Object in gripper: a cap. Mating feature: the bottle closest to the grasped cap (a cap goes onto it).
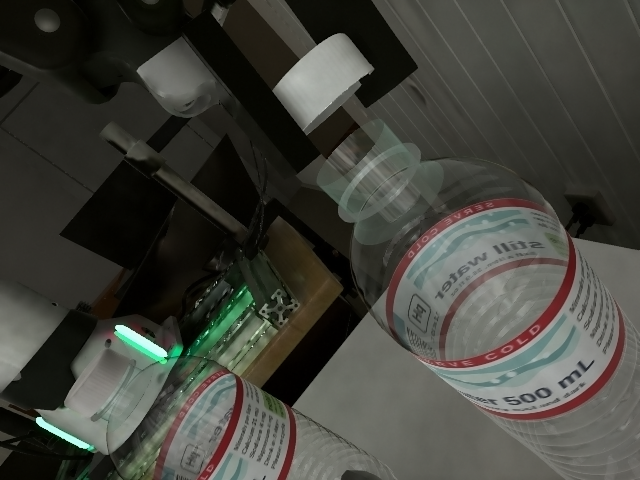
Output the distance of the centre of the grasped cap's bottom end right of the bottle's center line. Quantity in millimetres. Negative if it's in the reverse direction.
4.3
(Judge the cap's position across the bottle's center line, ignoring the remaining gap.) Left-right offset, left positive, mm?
-4.3 mm
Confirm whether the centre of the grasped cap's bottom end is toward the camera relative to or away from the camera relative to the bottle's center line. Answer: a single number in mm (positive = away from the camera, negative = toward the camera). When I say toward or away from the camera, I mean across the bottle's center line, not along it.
0.3
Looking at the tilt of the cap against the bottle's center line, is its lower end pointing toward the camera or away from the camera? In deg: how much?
15 degrees toward
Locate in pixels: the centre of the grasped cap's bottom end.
(331, 109)
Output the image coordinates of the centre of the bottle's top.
(374, 180)
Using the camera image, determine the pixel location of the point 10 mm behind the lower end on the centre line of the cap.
(305, 77)
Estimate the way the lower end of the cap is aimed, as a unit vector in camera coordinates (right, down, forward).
[0.65, 0.74, 0.16]
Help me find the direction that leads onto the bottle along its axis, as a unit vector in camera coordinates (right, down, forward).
[0.69, 0.61, 0.39]
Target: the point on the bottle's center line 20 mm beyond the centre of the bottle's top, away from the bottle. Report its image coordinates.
(325, 128)
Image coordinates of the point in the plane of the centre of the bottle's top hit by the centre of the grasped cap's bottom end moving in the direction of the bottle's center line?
(386, 168)
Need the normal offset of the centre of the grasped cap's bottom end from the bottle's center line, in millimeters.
4.3
